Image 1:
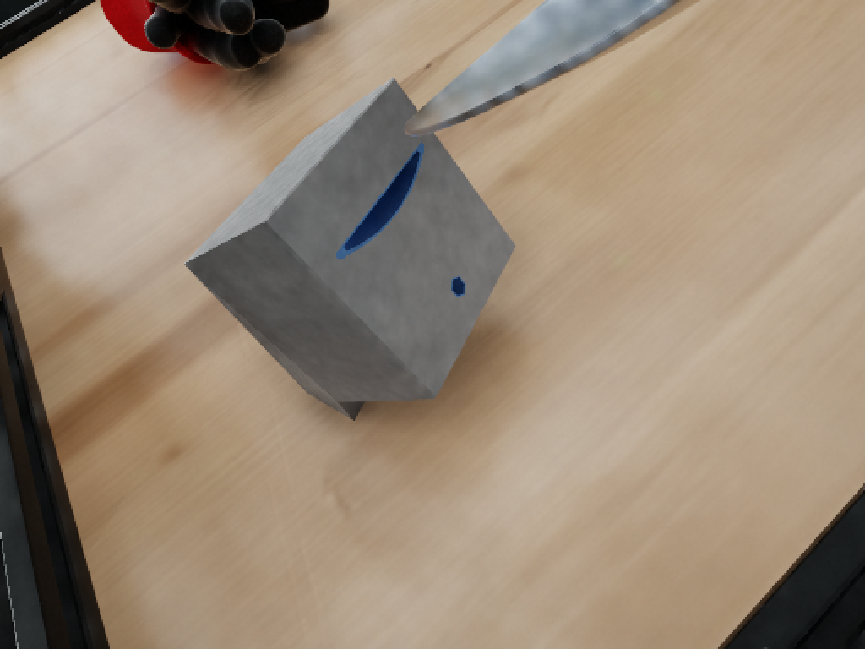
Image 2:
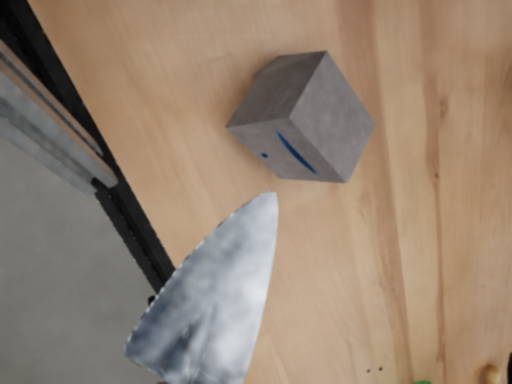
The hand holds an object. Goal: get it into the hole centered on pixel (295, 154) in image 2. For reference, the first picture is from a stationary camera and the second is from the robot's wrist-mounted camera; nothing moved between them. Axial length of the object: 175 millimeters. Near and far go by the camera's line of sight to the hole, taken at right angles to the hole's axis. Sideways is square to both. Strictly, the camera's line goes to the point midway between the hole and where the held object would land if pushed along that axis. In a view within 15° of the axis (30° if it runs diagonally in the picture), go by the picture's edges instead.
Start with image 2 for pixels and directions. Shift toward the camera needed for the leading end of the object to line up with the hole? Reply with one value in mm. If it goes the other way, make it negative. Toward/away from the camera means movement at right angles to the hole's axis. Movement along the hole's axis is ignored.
-19

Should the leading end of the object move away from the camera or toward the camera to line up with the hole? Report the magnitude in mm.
19 mm away

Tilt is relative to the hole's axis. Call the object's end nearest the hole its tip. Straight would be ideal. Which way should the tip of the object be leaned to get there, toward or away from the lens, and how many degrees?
Toward the lens, 2°

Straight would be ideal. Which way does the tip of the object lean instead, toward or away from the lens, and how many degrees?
Away from the lens, 2°

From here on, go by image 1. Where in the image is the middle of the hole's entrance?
(389, 203)

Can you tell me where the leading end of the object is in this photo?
(407, 125)

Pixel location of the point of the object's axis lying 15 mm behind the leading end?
(479, 81)

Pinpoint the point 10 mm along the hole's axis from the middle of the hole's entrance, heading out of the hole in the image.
(421, 189)

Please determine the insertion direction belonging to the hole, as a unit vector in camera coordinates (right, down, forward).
[-0.68, 0.11, 0.72]

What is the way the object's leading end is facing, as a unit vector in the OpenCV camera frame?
[-0.65, 0.12, 0.75]

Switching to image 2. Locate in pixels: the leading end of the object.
(274, 192)

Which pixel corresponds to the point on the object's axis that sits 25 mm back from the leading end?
(245, 246)

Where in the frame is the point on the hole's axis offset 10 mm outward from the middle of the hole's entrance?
(286, 171)

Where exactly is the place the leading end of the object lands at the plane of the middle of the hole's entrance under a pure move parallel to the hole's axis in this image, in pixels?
(304, 137)

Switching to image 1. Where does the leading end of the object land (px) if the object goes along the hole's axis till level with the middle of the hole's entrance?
(307, 181)

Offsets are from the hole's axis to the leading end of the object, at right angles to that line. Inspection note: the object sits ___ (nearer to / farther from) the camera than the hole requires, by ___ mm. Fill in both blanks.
Nearer to, 16 mm

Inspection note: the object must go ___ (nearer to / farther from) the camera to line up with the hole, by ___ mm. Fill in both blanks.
Farther from, 16 mm
